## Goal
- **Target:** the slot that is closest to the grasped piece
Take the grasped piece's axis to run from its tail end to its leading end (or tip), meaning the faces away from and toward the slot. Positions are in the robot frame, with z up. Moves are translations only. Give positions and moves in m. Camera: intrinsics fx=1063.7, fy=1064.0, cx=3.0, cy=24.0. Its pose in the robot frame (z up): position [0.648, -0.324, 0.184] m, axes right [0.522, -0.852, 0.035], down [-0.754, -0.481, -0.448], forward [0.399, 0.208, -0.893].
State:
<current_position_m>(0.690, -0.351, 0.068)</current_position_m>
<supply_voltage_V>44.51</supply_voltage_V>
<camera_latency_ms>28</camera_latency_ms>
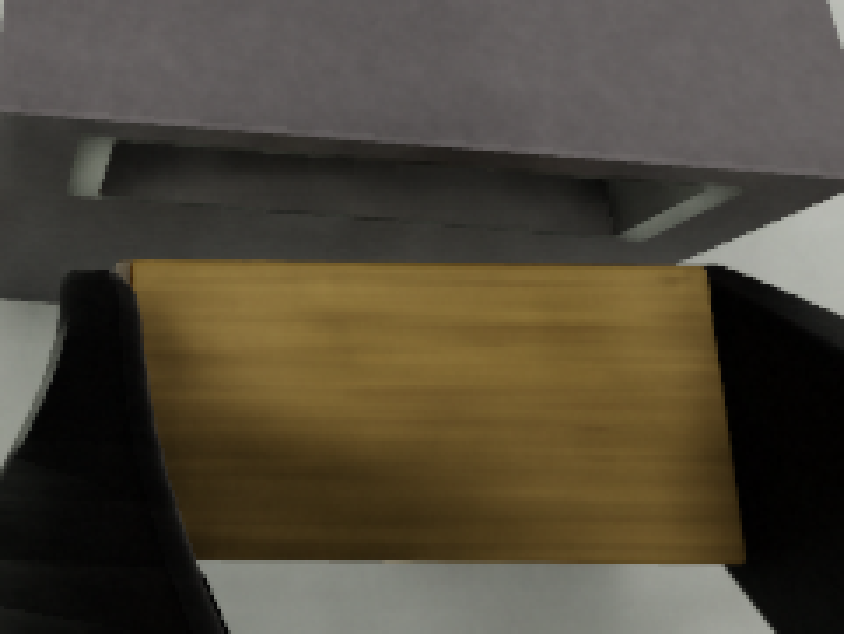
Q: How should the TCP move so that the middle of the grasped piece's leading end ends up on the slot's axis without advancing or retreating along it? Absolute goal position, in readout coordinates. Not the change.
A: (0.690, -0.351, 0.066)
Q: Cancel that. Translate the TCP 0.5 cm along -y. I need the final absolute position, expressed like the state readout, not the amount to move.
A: (0.690, -0.356, 0.068)
